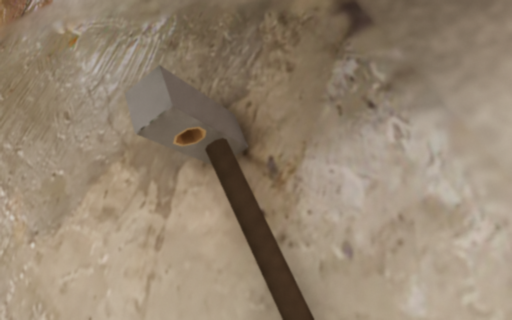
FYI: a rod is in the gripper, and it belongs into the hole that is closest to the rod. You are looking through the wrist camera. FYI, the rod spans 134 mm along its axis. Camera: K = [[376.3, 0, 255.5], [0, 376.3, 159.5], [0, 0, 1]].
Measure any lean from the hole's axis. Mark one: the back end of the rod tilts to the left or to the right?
right

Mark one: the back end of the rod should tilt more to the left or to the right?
left

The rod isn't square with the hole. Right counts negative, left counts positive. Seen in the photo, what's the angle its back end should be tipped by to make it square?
5°

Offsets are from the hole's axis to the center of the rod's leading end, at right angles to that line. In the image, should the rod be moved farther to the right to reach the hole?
No

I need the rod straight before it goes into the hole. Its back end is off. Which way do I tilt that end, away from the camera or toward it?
Toward the camera.

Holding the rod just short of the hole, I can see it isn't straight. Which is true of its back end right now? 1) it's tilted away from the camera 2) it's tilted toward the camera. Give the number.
1

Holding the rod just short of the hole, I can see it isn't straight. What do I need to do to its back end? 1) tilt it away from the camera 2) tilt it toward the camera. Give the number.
2

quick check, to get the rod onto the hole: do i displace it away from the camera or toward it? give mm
away from the camera, 5.9 mm

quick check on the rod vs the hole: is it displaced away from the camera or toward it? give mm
toward the camera, 5.9 mm
